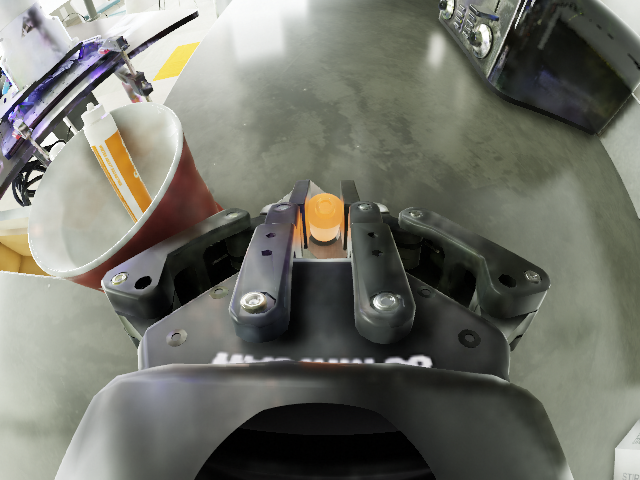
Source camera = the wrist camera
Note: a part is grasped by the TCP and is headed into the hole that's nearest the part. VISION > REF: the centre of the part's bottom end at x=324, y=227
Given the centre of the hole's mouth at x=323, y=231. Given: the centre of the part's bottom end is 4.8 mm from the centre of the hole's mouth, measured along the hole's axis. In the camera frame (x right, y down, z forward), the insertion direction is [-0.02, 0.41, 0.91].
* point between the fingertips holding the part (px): x=325, y=197
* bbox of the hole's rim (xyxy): [307, 216, 340, 246]
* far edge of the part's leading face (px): x=325, y=214
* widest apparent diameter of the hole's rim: 33 px
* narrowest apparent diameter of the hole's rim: 29 px
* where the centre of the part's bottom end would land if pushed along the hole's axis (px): x=323, y=231
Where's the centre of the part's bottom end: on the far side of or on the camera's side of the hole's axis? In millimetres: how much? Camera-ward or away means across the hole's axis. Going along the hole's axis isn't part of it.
0 mm
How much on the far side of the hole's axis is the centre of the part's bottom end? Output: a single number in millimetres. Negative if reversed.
0
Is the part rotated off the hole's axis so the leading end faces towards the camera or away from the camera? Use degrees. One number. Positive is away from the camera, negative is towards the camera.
5.8
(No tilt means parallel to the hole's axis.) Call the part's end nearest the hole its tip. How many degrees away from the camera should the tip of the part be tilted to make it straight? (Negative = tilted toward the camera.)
-5.8°
